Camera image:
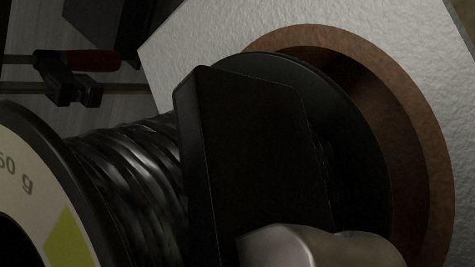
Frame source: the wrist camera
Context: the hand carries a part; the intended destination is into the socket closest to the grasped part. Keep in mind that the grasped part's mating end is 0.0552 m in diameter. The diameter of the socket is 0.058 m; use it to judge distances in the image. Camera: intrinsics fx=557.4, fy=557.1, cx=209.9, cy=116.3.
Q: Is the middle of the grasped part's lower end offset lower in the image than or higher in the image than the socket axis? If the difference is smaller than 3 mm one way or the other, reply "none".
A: none
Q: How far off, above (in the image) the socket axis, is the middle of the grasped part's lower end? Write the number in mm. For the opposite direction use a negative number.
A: +0.8
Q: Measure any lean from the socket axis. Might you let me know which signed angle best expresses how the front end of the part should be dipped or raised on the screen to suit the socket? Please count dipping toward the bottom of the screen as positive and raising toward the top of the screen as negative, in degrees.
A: +6°
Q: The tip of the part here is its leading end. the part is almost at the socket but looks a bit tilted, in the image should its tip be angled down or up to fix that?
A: its tip should be angled down.
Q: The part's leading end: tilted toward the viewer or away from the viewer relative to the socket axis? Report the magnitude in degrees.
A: away, 2 deg
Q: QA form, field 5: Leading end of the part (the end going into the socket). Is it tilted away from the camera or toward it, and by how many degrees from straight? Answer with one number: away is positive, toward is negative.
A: 2°
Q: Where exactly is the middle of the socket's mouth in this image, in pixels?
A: (302, 178)
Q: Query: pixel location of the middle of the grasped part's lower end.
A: (268, 183)
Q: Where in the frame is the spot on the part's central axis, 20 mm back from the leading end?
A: (199, 214)
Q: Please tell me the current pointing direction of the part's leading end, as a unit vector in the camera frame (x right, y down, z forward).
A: [0.70, -0.19, 0.69]
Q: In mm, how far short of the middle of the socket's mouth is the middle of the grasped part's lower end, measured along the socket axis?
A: 10.7 mm
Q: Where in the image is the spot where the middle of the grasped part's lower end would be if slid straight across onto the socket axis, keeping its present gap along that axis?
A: (269, 187)
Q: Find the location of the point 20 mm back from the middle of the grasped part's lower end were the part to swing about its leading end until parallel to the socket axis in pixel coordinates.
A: (194, 202)
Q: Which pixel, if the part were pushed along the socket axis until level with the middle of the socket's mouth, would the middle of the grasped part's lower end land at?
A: (301, 175)
